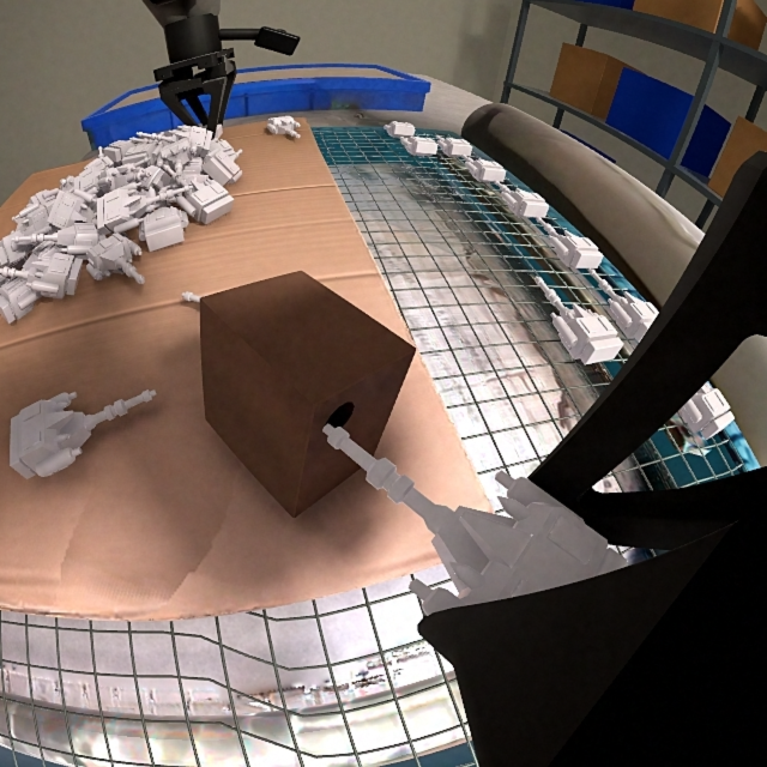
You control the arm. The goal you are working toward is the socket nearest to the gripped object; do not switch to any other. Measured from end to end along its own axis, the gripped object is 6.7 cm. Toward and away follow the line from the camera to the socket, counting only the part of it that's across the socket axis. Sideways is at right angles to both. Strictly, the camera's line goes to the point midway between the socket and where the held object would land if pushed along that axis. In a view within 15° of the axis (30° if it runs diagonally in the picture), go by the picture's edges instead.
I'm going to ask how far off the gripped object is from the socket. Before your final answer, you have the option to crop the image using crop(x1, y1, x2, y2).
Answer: crop(210, 370, 410, 570)
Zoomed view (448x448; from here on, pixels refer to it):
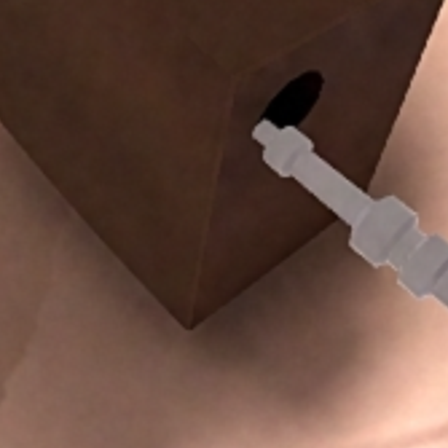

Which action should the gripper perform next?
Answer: Move the gripped object 0.003 m up in the image and 0.006 m away from the camera. Then guide it straight in.
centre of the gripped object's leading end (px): (260, 128)
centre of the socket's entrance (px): (289, 109)
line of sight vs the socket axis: 67 deg
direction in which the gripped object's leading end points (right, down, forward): [-0.76, -0.55, 0.35]
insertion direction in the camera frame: [-0.74, -0.57, 0.36]
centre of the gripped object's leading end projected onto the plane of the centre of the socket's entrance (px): (249, 118)
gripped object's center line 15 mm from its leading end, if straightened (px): (373, 227)
